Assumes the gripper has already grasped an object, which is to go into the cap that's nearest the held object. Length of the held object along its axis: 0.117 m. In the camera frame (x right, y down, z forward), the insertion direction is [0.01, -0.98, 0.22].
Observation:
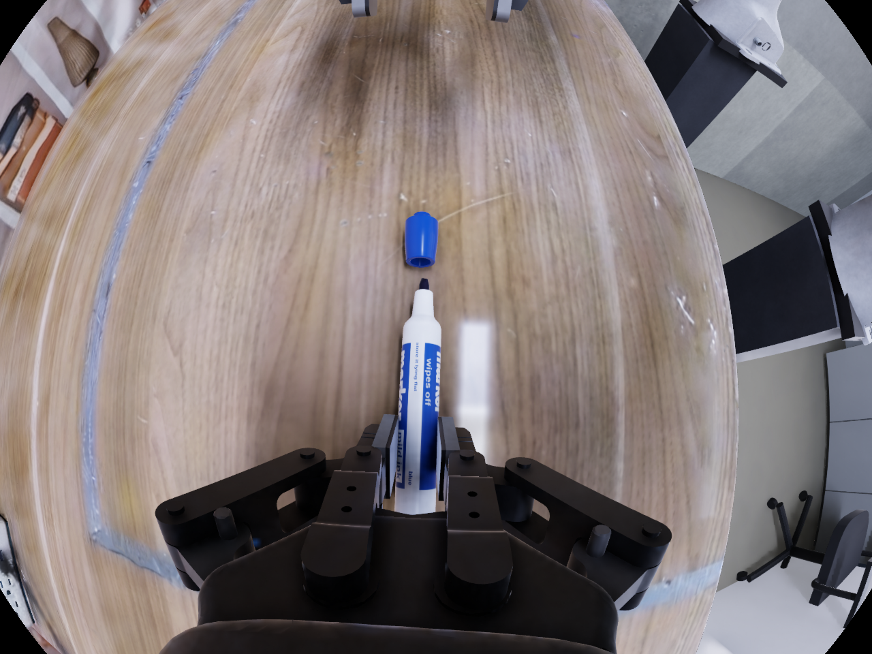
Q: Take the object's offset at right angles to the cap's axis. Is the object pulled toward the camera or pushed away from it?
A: pulled
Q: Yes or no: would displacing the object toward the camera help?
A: No
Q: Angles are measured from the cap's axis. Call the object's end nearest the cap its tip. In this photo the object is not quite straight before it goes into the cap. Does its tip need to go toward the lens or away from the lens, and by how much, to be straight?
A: Toward the lens, 4°
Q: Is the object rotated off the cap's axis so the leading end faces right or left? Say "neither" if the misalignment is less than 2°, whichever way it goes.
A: neither
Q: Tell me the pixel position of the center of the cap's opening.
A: (420, 262)
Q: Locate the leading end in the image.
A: (423, 277)
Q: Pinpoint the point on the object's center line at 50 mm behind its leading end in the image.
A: (418, 376)
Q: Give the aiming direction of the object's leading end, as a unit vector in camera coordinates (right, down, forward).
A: [0.03, -0.96, 0.29]
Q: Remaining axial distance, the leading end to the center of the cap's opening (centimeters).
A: 0.95 cm
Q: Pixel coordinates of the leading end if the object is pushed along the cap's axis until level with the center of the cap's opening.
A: (424, 259)
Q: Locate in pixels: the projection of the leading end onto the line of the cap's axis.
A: (420, 279)
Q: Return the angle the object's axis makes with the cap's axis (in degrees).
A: 5°
